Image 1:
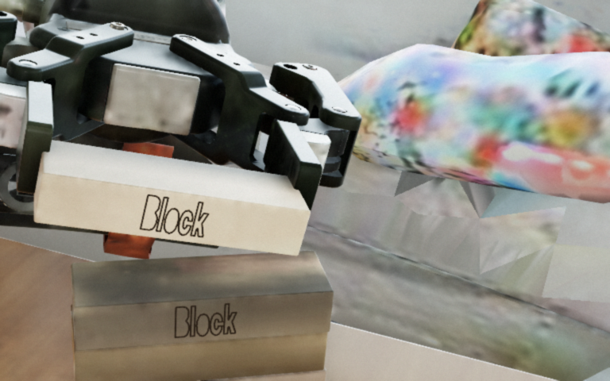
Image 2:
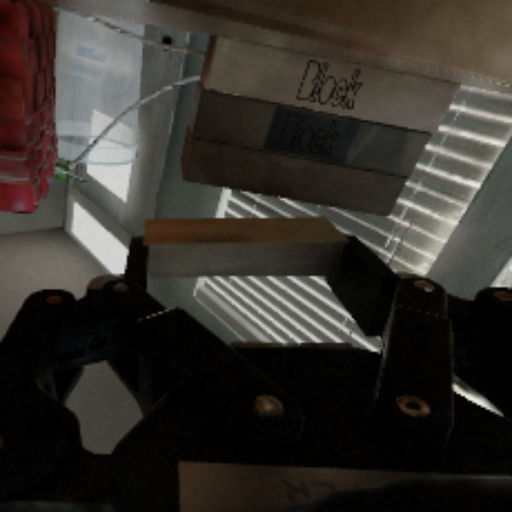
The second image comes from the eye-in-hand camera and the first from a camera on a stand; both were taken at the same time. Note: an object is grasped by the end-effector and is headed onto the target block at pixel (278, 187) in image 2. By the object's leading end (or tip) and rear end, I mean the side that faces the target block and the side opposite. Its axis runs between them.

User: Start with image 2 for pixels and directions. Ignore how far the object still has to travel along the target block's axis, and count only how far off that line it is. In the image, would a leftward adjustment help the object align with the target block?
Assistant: No
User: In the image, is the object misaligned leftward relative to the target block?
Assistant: Yes
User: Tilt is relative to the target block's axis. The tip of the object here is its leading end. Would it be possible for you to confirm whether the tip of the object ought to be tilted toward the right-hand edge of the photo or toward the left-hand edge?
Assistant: It ought to be tilted toward the right-hand edge.
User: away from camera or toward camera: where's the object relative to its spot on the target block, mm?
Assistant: toward camera, 6.3 mm
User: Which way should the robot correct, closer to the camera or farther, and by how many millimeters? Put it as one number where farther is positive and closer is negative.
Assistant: +6.3 mm
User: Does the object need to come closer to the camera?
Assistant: No.
